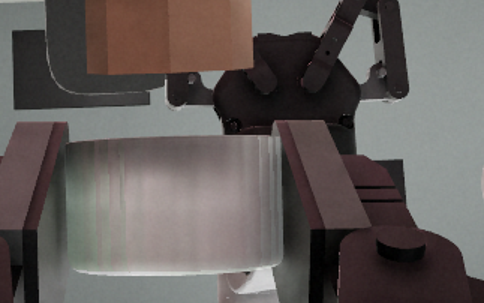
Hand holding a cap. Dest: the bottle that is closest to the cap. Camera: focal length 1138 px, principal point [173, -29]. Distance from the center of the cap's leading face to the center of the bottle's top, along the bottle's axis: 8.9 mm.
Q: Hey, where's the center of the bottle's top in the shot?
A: [170, 70]
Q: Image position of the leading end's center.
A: [173, 140]
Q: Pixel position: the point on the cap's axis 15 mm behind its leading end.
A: [176, 257]
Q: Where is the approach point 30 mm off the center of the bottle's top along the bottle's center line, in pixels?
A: [177, 285]
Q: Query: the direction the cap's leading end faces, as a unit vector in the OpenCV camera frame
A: [-0.03, -0.98, 0.19]
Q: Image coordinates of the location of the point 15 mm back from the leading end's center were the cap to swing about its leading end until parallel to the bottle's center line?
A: [177, 255]
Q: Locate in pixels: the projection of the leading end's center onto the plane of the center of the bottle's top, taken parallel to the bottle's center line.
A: [171, 73]
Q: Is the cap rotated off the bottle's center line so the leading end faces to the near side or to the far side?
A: Far side
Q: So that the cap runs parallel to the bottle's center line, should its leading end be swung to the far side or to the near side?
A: Near side
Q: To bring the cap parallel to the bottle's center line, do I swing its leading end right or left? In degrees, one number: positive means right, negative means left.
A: 0
